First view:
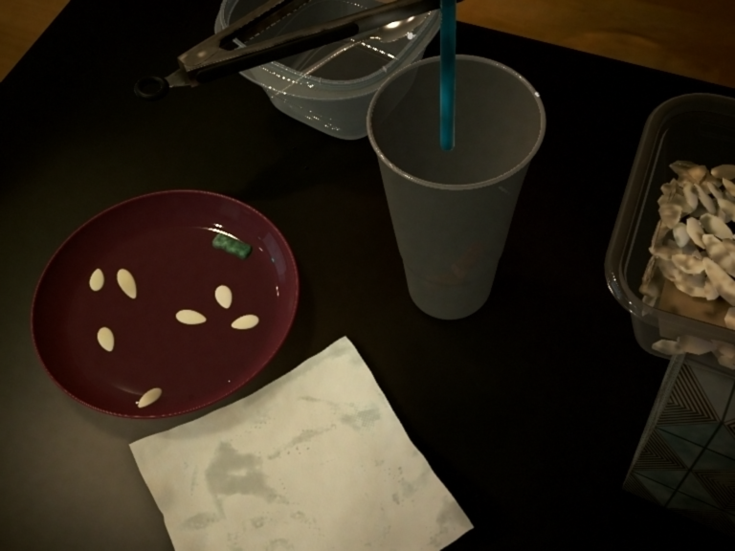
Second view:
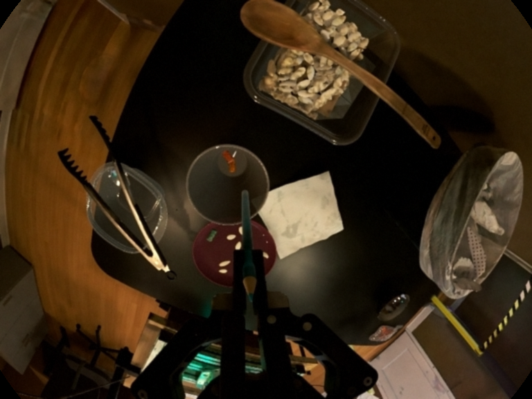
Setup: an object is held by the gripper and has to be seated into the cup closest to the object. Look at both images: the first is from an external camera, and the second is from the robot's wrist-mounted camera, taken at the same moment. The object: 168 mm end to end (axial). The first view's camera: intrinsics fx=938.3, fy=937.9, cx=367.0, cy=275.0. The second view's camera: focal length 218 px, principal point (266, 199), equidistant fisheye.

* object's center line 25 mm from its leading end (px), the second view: (245, 200)
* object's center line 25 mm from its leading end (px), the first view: (447, 114)
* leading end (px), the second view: (245, 192)
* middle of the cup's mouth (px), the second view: (227, 187)
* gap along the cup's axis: 0.4 mm
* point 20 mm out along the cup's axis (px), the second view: (226, 192)

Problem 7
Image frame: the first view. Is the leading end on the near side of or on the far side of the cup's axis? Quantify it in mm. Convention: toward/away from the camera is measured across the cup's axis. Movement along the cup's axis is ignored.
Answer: 21.5 mm to the near side

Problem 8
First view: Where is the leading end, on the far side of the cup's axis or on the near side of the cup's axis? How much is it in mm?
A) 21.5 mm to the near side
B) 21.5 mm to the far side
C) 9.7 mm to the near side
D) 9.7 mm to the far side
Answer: A

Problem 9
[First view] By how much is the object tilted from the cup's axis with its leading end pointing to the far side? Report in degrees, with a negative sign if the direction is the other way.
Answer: 0
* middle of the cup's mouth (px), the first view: (455, 117)

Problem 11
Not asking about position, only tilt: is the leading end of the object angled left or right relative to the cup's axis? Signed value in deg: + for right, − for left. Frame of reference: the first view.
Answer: 1

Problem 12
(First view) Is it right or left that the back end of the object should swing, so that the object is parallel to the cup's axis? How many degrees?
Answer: 1° right
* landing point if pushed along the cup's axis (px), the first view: (447, 147)
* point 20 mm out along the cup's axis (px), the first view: (456, 92)
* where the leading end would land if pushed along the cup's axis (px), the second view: (245, 192)
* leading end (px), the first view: (447, 146)

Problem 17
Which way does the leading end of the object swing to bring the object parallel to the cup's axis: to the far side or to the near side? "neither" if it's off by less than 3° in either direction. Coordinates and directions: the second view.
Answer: neither
